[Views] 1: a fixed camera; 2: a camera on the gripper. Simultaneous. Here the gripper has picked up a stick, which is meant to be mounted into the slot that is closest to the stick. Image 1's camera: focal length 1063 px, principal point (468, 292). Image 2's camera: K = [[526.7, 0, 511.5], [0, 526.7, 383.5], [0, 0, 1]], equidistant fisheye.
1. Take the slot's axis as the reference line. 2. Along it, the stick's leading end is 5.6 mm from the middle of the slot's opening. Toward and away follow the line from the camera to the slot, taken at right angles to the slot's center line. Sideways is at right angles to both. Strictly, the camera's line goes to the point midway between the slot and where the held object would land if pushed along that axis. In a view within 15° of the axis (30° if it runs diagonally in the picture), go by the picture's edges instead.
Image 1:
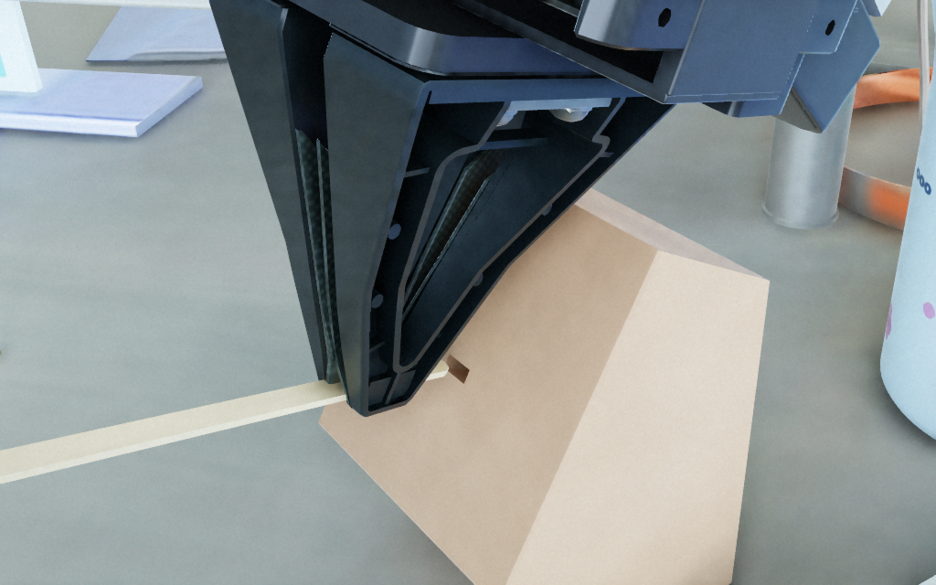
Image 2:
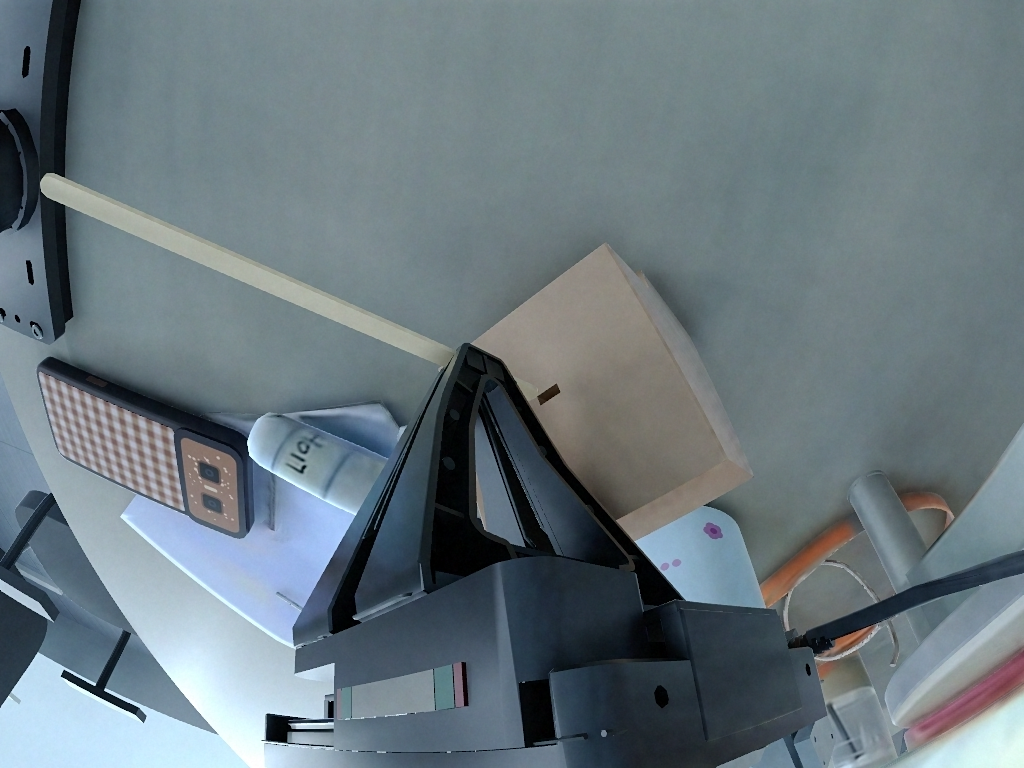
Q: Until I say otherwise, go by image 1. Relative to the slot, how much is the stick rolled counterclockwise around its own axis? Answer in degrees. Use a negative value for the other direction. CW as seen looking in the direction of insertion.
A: -4
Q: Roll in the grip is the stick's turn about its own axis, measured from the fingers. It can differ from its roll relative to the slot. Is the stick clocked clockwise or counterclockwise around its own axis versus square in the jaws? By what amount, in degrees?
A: 0 deg
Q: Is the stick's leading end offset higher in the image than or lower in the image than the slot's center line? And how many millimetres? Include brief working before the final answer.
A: Leading end at (443, 364), slot at (456, 368)
Gap along the axis ≈ 5.6 mm
Pushed straight in, it lands at (463, 367)
Its miss has a component of 2.5 px up in the image
Scale that way ≈ 4.65 px/mm
Offset = 2.5 / 4.65 = 0.5 mm
Answer: higher, 0.5 mm
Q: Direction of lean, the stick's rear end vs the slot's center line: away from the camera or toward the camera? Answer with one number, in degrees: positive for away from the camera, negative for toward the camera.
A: -5
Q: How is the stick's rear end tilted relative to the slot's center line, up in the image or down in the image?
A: down
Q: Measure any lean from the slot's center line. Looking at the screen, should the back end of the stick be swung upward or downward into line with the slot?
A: upward
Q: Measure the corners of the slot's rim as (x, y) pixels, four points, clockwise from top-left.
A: (449, 353), (469, 370), (463, 384), (443, 367)
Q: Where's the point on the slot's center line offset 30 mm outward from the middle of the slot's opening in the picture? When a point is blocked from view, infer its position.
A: (345, 355)
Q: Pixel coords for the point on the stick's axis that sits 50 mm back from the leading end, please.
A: (250, 409)
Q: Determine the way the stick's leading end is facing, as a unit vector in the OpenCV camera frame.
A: [0.67, -0.11, 0.73]
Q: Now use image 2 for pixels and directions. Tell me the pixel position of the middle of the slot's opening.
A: (548, 394)
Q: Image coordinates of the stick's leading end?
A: (535, 395)
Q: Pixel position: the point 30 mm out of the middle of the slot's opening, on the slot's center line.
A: (486, 364)
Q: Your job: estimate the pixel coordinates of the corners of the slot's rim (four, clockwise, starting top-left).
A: (536, 396), (556, 383), (560, 392), (540, 405)
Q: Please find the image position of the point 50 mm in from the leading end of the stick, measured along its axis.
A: (385, 330)
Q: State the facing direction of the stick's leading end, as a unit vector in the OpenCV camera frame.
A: [0.75, 0.33, 0.57]
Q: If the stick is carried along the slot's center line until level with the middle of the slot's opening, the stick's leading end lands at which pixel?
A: (545, 400)
